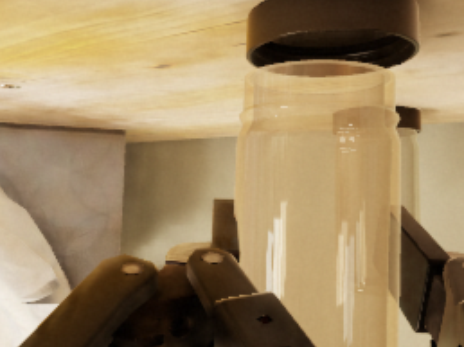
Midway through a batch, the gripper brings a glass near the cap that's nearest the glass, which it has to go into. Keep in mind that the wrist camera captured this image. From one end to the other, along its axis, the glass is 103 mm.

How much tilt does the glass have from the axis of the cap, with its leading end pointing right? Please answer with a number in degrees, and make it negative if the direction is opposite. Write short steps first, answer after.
Leading end at x=317, y=80
50 mm back along its center line: x=313, y=245
If it were straight, that would be at x=317, y=245
The difference has a component of 4.3 px left
At about 3.47 px/mm, that's 4.3 / 3.47 = 1.2 mm
Its rear end leans asin(1.2 / 50) = 1° that way, so its leading end points right
=> 1
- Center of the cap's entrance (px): x=329, y=56
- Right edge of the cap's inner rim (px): x=415, y=52
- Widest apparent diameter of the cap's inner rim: 165 px
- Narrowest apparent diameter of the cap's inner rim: 45 px
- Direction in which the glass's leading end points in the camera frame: [0.05, -0.99, 0.09]
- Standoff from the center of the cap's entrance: 5.9 mm
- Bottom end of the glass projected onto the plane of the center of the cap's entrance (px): x=317, y=61
